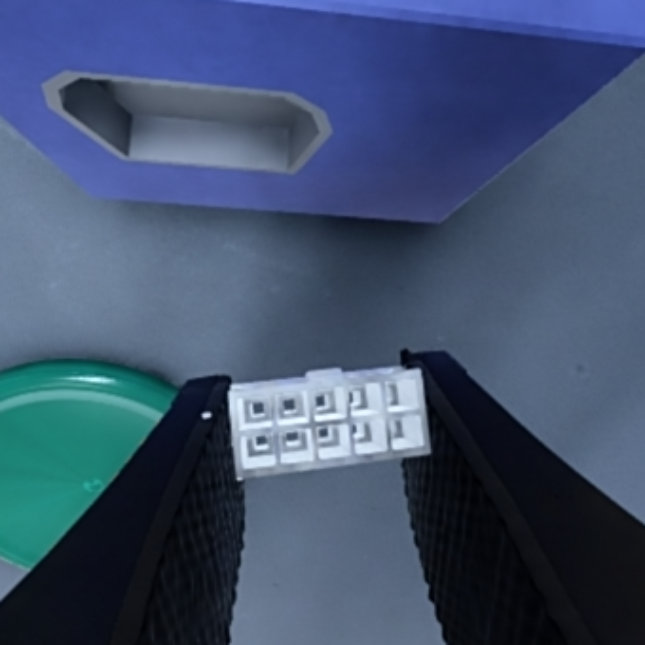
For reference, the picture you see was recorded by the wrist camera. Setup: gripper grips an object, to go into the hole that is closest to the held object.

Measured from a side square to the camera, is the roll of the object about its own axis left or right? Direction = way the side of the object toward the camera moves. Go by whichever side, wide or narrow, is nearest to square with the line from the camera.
Right

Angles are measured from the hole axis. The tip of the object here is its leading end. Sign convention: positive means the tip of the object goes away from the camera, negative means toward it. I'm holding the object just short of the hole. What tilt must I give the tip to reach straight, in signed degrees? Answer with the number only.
-4

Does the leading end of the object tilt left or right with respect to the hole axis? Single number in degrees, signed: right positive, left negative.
-8

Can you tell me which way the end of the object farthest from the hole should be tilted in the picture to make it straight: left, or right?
Left
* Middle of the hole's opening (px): (198, 132)
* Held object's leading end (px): (317, 372)
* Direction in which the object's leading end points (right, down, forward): [-0.11, -0.99, 0.11]

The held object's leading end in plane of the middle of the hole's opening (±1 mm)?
No
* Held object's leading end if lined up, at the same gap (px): (183, 366)
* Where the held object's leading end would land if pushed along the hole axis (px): (328, 140)
